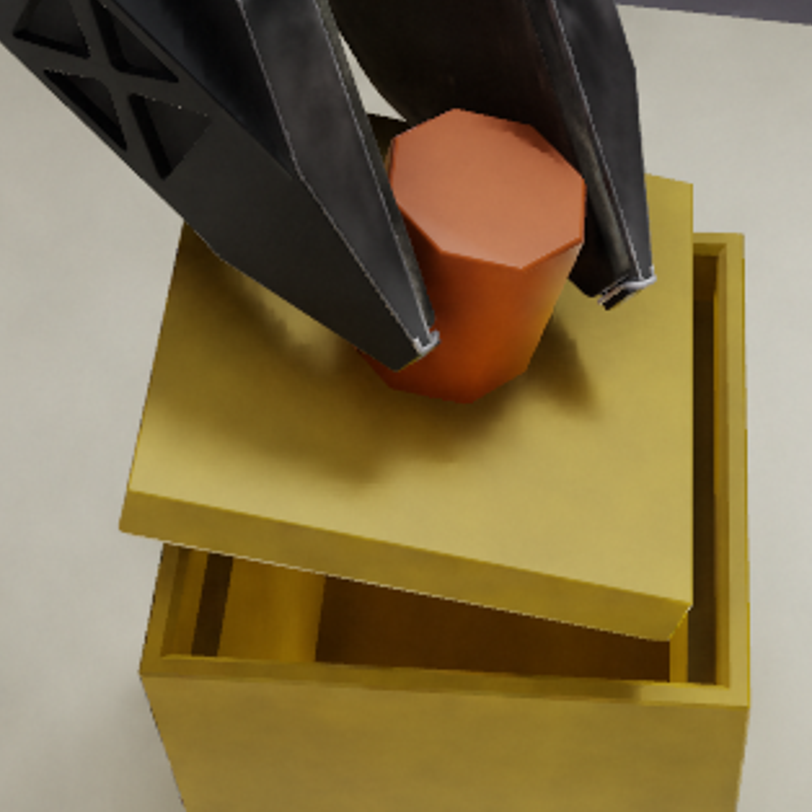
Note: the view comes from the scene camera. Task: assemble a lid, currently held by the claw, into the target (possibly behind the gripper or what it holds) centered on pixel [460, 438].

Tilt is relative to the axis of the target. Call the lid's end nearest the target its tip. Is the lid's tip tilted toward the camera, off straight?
No.
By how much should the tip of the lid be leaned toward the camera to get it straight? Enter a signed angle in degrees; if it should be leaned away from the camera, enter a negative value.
1.5°
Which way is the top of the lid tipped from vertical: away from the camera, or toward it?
toward
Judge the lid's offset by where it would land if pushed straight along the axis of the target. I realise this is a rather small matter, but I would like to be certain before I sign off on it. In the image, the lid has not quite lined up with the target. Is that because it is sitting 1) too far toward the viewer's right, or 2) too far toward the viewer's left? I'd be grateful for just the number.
2
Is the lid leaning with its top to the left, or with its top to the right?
Top to the right
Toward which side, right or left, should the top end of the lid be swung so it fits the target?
left
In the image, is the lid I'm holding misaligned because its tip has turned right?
No
